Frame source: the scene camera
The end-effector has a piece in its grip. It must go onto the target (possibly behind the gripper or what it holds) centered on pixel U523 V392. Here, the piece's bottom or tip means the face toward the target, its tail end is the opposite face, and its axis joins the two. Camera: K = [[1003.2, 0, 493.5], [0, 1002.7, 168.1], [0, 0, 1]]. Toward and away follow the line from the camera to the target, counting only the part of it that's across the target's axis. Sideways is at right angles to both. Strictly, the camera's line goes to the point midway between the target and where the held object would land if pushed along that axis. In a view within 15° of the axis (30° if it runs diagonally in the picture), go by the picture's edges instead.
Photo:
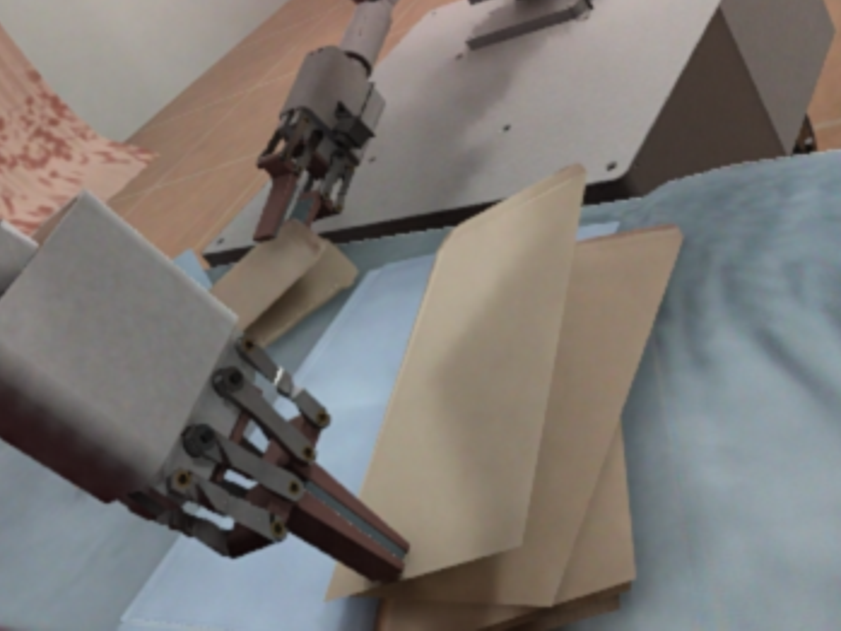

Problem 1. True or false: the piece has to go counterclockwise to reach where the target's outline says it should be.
False.
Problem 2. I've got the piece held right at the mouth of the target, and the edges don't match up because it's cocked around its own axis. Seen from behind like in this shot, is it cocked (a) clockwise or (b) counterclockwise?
b
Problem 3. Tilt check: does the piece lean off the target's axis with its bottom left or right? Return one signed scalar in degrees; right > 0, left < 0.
13
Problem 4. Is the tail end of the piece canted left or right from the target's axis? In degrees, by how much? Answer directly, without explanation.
13° left
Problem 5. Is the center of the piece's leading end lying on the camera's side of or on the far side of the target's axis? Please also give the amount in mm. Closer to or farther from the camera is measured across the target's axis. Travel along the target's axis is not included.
14.3 mm to the far side
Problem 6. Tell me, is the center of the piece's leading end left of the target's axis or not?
yes
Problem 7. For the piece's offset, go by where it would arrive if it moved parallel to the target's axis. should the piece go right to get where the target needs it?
yes
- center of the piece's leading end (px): (473, 355)
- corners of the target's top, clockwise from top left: (508, 266), (673, 235), (547, 589), (341, 583)
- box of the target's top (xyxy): [341, 235, 673, 589]
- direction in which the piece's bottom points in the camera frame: [0.65, 0.65, 0.39]
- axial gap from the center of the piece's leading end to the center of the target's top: 26.3 mm
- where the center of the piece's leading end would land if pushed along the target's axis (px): (497, 391)
